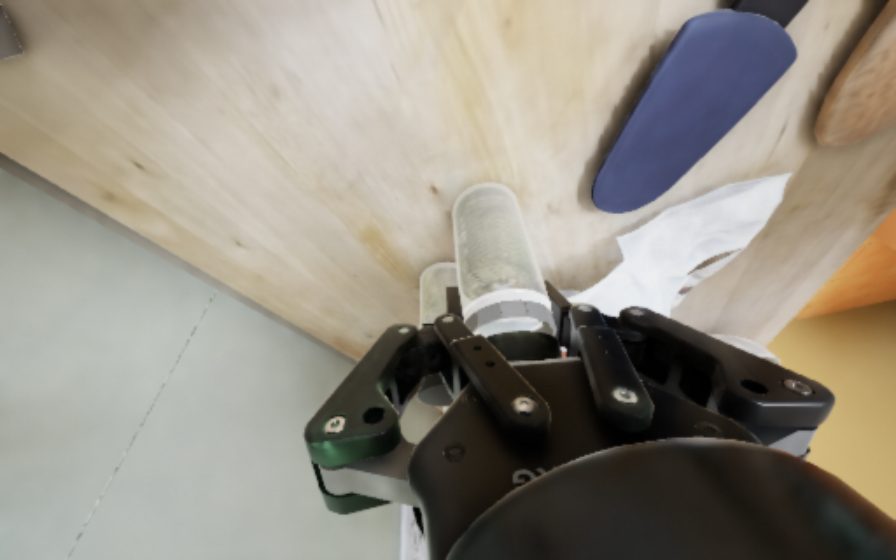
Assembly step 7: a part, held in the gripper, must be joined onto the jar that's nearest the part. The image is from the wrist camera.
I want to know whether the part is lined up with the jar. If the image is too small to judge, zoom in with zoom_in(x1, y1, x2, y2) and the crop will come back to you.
zoom_in(400, 220, 600, 420)
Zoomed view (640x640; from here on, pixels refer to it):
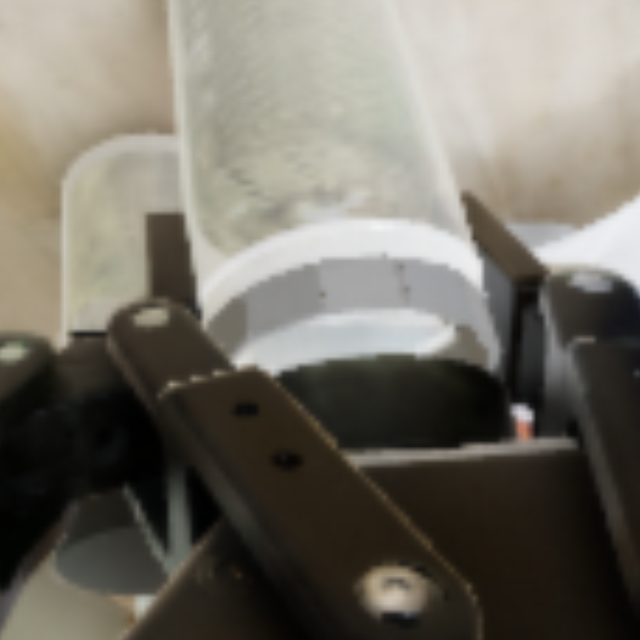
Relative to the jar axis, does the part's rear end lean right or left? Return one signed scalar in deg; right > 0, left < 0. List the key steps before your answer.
Leading end at [344, 426]
10 mm back along its center line: [356, 488]
If it were straight, that would be at [356, 487]
The difference has a component of 0.4 px left
At about 6.7 px/mm, that's 0.4 / 6.7 = 0.1 mm
Its rear end leans asin(0.1 / 10) = 1° that way, so its leading end points right
Final answer: -1
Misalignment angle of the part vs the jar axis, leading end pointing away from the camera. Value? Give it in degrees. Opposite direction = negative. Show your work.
If it were straight, the part would be seen about 66° from end-on
It's seen about 69° from end-on
Its rear end leans 69 - 66 = 3° away from the camera, so its leading end points toward the camera
Final answer: -3
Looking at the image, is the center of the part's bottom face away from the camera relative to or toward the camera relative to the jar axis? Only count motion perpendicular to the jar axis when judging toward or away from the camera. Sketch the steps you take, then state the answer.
Leading end at [344, 426], jar at [351, 383]
Gap along the axis ≈ 3.1 mm
Pushed straight on, it lands at [340, 407]
Its miss has a component of 22.4 px away from the camera
Scale that way ≈ 2.89 px/mm
Offset = 22.4 / 2.89 = 7.8 mm
Final answer: Away
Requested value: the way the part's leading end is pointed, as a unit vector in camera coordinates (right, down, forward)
[-0.07, -0.80, 0.59]
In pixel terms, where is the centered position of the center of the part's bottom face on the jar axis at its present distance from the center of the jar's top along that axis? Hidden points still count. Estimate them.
[355, 401]
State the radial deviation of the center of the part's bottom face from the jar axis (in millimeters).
8.1
